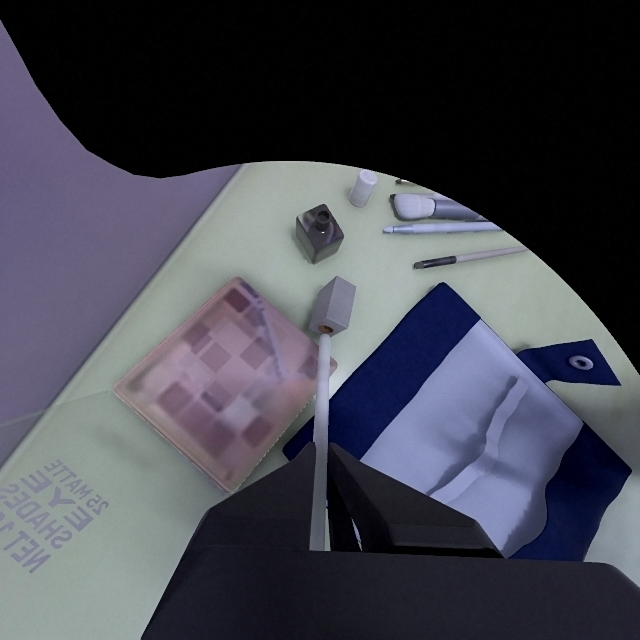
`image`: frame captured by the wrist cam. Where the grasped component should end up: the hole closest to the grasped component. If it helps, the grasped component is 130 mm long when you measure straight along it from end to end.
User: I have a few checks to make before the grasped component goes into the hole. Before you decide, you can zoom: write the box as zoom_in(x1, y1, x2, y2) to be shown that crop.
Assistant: zoom_in(270, 290, 370, 390)
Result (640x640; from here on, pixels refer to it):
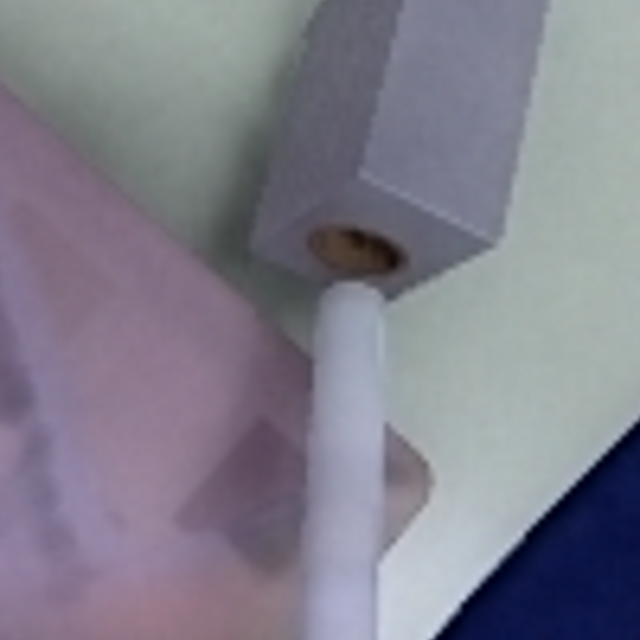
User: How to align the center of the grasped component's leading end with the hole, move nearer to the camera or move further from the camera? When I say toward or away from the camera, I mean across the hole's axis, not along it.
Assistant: nearer
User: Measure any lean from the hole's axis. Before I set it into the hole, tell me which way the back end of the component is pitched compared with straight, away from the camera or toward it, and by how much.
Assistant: Toward the camera by 13°
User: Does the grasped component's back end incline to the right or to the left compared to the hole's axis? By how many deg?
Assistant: right, 9°
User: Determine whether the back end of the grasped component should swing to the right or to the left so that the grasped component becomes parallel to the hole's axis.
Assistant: left
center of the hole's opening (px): (357, 252)
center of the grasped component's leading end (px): (352, 295)
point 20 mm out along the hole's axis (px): (314, 425)
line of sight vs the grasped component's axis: 53°
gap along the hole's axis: 0.0034 m
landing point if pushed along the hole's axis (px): (359, 267)
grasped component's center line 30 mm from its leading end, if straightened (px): (286, 566)
